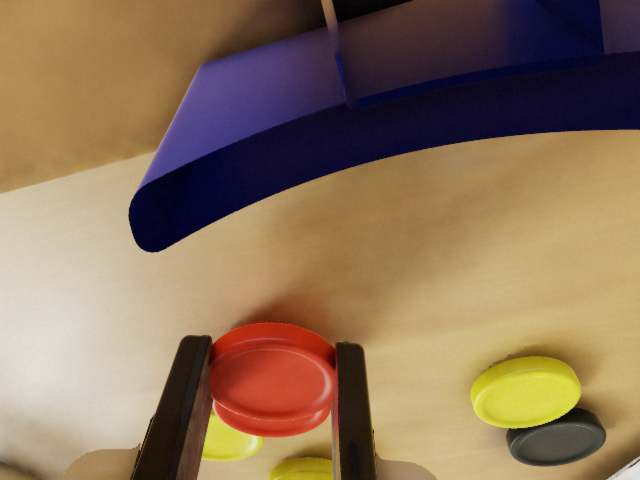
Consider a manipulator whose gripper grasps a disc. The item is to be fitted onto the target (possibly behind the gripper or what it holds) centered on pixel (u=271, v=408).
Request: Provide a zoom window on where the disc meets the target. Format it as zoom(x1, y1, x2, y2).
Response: zoom(140, 160, 460, 480)
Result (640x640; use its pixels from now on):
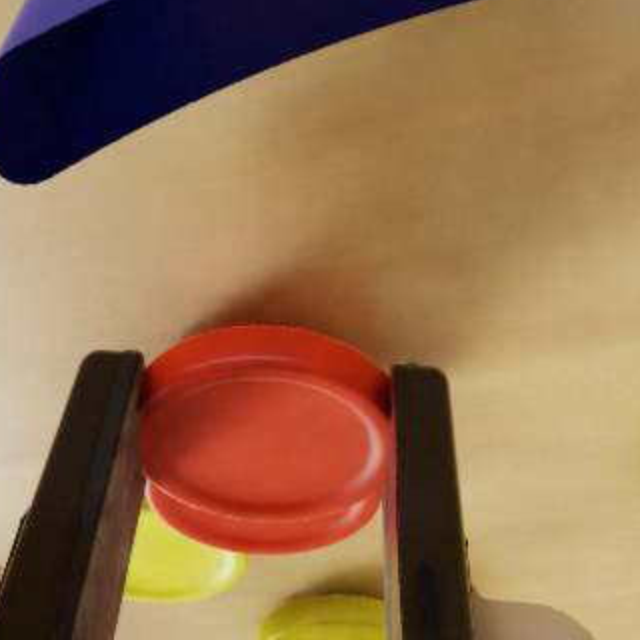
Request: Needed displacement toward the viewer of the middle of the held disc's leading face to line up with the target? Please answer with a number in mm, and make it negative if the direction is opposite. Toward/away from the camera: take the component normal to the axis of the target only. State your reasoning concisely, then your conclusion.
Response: Leading end at [268, 409], target at [263, 497]
Gap along the axis ≈ 0.3 mm
Pushed straight on, it lands at [268, 407]
Its miss has a component of 89.2 px toward the viewer
Scale that way ≈ 4.59 px/mm
Offset = 89.2 / 4.59 = 19.4 mm
Answer: -19.4
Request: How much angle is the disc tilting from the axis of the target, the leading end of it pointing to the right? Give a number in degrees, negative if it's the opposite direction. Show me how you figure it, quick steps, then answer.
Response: Leading end at [268, 409]
10 mm back along its center line: [262, 485]
If it were straight, that would be at [262, 485]
The difference has a component of 0.3 px to the left
At about 9.06 px/mm, that's 0.3 / 9.06 = 0.0 mm
Its back end leans asin(0.0 / 10) = 0° that way
Answer: 0
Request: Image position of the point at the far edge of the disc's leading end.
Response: [262, 484]
